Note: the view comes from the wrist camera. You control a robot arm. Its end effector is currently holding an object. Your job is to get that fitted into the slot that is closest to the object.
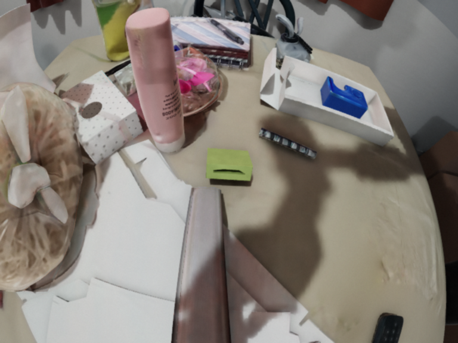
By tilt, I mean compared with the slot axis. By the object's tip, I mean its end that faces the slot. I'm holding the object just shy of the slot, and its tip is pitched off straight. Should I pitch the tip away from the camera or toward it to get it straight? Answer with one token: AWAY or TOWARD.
TOWARD

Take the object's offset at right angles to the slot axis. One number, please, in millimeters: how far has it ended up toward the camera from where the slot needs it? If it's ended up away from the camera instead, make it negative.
-17.7 mm

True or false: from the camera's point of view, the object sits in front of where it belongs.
False
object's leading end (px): x=206, y=188
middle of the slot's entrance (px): x=229, y=171
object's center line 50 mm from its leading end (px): x=204, y=220
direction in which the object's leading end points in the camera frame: [-0.06, -0.46, 0.88]
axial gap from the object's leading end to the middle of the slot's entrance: 3.6 mm
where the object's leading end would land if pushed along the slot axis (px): x=206, y=186
